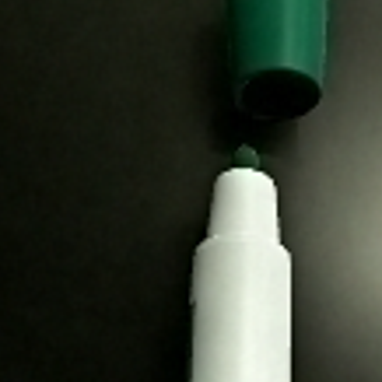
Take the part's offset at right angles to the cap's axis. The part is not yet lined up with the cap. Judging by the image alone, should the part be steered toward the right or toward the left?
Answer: Toward the right
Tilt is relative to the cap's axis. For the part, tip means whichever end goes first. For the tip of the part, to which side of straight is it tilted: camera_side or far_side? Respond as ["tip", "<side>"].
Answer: ["tip", "far_side"]
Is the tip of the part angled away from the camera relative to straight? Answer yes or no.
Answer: yes
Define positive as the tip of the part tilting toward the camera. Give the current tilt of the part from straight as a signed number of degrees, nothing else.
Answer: -6
